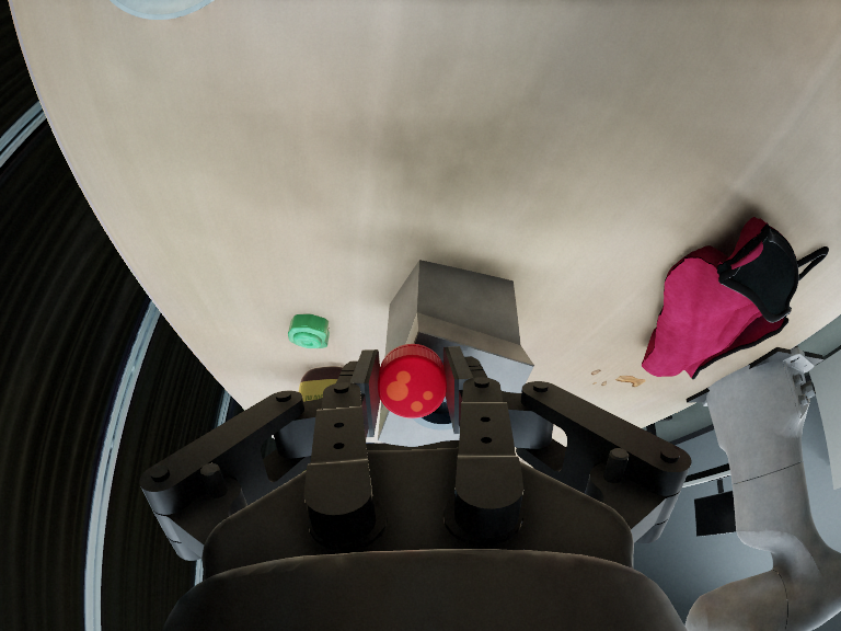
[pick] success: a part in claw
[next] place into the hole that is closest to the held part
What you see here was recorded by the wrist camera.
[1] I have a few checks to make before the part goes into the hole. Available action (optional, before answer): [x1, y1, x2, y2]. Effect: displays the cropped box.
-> [310, 250, 570, 510]
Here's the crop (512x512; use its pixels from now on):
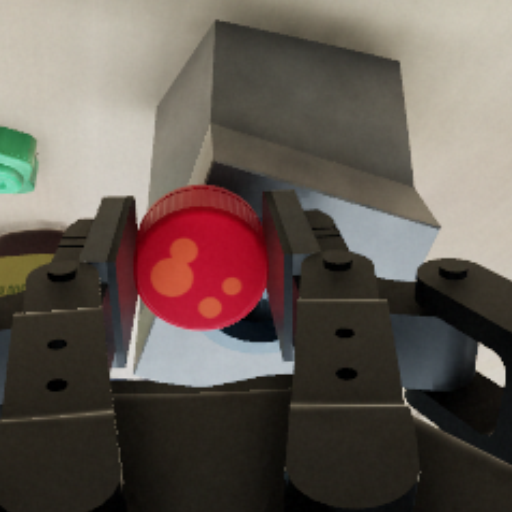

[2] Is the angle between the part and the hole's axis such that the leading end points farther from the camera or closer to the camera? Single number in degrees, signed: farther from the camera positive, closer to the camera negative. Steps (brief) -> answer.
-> If it were straight, the part would be seen about 29° from end-on
It's seen about 22° from end-on
Its back end leans 29 - 22 = 7° closer to the camera, so its leading end points farther from the camera
So: 7

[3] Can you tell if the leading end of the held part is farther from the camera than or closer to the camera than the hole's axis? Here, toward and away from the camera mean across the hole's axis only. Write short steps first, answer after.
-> Leading end at (200, 245), hole at (264, 289)
Gap along the axis ≈ 4.9 mm
Pushed straight in, it lands at (200, 235)
Its miss has a component of 60.8 px closer to the camera
Scale that way ≈ 3.59 px/mm
Offset = 60.8 / 3.59 = 16.9 mm
So: closer

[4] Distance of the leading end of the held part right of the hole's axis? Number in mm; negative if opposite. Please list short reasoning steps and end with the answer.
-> Leading end at (200, 245), hole at (264, 289)
Gap along the axis ≈ 4.9 mm
Pushed straight in, it lands at (200, 235)
Its miss has a component of 57.9 px left
Scale that way ≈ 4.19 px/mm
Offset = 57.9 / 4.19 = 13.8 mm
So: -13.8

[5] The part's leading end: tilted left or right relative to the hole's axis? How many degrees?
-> left, 1°

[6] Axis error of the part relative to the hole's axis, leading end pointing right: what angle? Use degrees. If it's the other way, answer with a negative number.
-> -1
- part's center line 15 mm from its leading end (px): (201, 271)
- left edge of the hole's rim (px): (198, 296)
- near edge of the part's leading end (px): (192, 184)
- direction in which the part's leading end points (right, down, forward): [-0.04, -0.21, 0.98]
